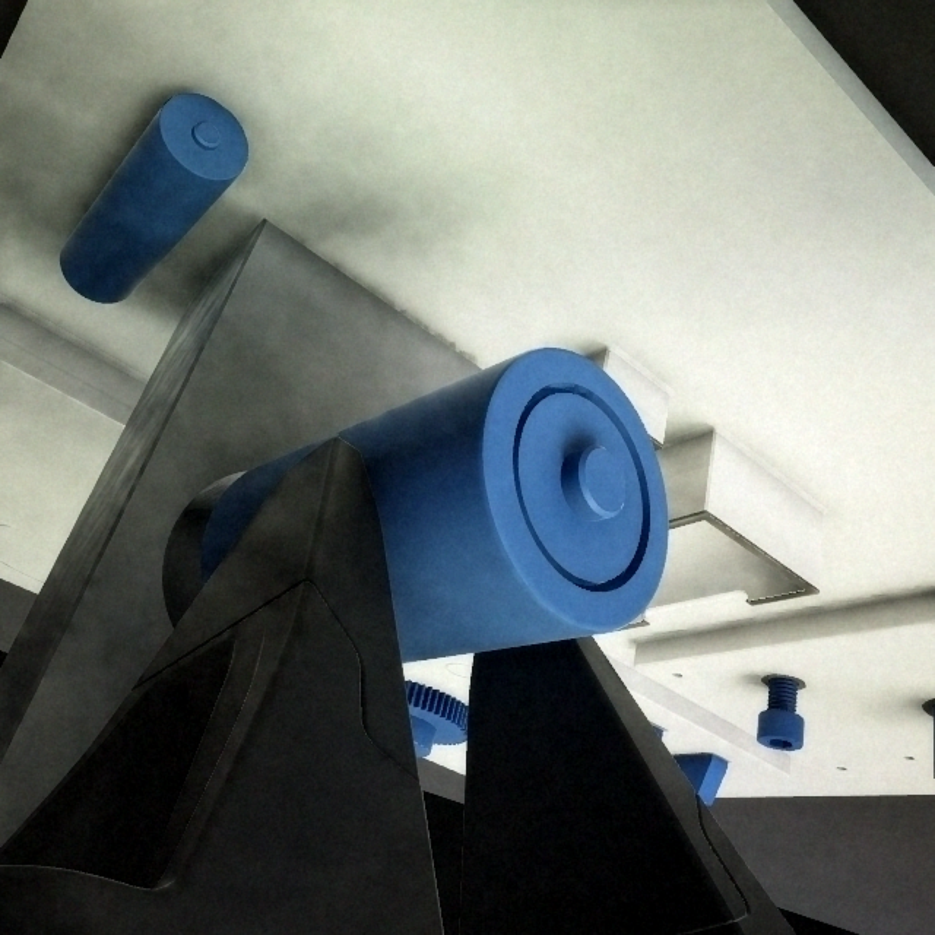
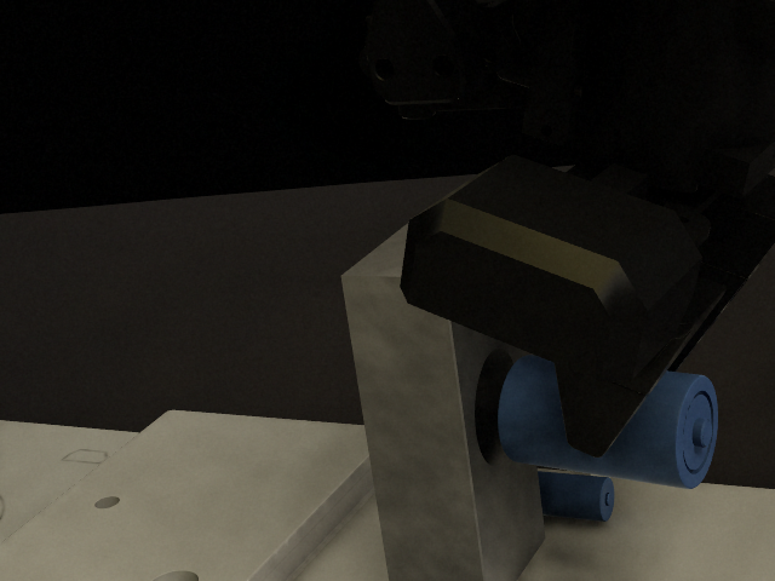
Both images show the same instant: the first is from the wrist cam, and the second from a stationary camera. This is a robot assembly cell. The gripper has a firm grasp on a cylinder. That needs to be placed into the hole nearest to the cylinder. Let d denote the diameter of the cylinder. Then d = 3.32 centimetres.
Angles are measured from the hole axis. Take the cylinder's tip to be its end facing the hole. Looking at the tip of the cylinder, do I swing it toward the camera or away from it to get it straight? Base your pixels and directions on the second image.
Toward

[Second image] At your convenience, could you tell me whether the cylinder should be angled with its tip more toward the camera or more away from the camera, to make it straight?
Toward

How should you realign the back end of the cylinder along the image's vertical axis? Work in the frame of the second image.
Tilt it up

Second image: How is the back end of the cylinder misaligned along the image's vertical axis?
Tilted down

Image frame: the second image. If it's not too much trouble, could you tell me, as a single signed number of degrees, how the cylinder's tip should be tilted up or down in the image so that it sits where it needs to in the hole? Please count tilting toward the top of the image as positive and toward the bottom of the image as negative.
-4°
